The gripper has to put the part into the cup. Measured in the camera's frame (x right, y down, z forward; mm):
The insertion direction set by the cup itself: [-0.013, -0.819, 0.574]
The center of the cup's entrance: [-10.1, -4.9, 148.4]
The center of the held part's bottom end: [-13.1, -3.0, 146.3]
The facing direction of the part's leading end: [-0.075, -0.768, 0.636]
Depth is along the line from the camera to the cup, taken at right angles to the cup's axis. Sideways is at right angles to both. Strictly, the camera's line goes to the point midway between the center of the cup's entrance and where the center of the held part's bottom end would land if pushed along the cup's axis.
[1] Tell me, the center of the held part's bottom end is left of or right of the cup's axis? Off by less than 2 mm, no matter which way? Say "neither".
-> left
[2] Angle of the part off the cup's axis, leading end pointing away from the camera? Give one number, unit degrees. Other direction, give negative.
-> 5
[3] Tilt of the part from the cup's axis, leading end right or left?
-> left
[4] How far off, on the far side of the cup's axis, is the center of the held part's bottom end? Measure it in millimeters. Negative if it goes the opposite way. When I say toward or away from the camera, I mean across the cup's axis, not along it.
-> 0
